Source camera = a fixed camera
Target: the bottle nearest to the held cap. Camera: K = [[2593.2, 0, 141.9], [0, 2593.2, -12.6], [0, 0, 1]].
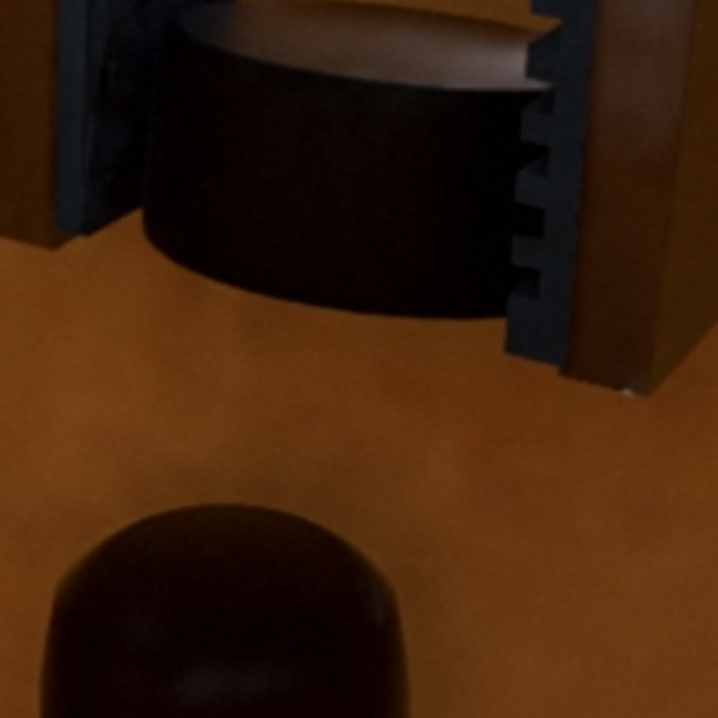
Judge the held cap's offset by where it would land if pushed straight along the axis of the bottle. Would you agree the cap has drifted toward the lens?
No

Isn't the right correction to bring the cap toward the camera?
Yes

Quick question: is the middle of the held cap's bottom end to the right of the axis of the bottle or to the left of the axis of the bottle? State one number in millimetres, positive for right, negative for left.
10.0

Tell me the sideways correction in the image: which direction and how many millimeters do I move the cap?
Left, 10.0 mm

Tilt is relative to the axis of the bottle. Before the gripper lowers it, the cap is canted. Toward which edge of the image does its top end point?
Right

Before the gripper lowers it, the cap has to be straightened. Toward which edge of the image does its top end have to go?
Left

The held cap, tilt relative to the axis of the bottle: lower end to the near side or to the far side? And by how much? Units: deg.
12.2° to the near side
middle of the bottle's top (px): (224, 572)
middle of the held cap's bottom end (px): (368, 253)
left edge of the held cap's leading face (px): (139, 229)
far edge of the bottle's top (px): (227, 490)
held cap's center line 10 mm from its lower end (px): (383, 111)
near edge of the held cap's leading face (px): (380, 319)
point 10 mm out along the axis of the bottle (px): (223, 452)
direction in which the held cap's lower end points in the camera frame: [-0.09, 0.98, 0.17]
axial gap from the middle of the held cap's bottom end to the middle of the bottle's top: 25.3 mm
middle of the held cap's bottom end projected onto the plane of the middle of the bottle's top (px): (363, 565)
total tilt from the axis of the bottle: 13.5°
